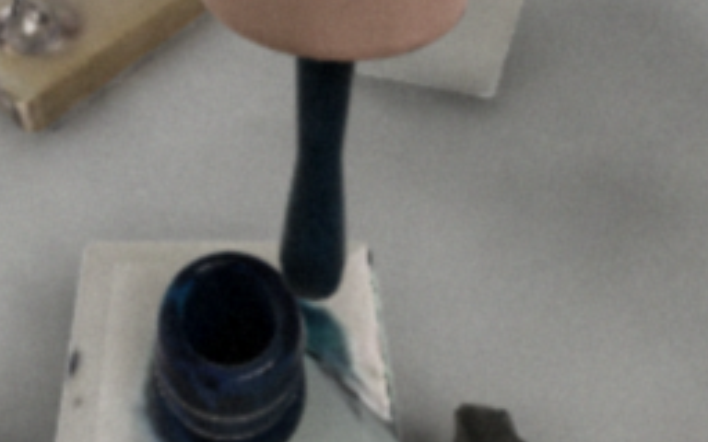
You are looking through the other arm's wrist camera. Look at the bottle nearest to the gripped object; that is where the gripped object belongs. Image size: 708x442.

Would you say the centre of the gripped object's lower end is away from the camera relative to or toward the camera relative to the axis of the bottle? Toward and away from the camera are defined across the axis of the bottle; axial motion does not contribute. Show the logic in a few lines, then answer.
Bottom at (310, 285), bottle at (229, 312)
Gap along the axis ≈ 6.5 mm
Pushed straight in, it lands at (304, 328)
Its miss has a component of 8.4 px toward the camera
Scale that way ≈ 12.72 px/mm
Offset = 8.4 / 12.72 = 0.7 mm
Answer: Toward
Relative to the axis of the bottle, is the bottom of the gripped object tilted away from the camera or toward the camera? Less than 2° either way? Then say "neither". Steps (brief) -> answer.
Bottom at (310, 285)
20 mm back along its center line: (325, 56)
If it were straight, that would be at (333, 106)
The difference has a component of 54.7 px away from the camera
At about 12.81 px/mm, that's 54.7 / 12.81 = 4.3 mm
Its rear end leans asin(4.3 / 20) = 12° that way, so its bottom points toward the camera
Answer: Toward
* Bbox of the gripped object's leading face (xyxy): [280, 261, 340, 311]
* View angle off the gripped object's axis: 41°
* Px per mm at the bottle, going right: 12.7
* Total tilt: 12°
